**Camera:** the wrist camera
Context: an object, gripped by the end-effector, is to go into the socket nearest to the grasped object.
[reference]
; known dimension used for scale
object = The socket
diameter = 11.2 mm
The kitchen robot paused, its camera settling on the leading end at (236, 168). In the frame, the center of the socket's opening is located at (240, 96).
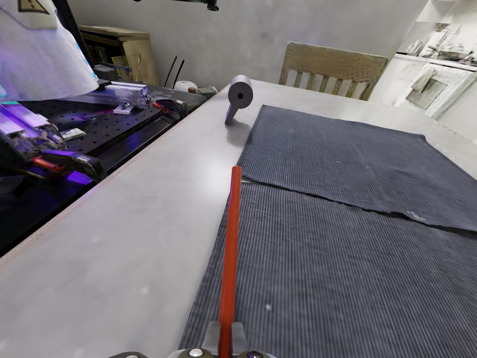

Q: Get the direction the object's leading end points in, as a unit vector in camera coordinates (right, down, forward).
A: [0.05, -0.86, 0.50]
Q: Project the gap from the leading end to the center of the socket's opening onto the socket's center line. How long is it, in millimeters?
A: Can't tell exactly from this far: roughly 223 to 259 mm. A closer look would help.
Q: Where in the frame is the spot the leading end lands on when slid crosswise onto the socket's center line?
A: (236, 173)
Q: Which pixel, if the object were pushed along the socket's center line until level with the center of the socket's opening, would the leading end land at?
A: (240, 92)
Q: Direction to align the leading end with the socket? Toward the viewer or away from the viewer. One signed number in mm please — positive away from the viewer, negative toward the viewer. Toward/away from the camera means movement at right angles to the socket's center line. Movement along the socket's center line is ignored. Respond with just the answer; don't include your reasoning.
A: +6
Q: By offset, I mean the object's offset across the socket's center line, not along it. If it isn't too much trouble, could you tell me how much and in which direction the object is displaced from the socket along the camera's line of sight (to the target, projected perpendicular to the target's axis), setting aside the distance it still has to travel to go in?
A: 6 mm toward the camera
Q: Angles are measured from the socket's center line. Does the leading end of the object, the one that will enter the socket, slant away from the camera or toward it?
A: toward
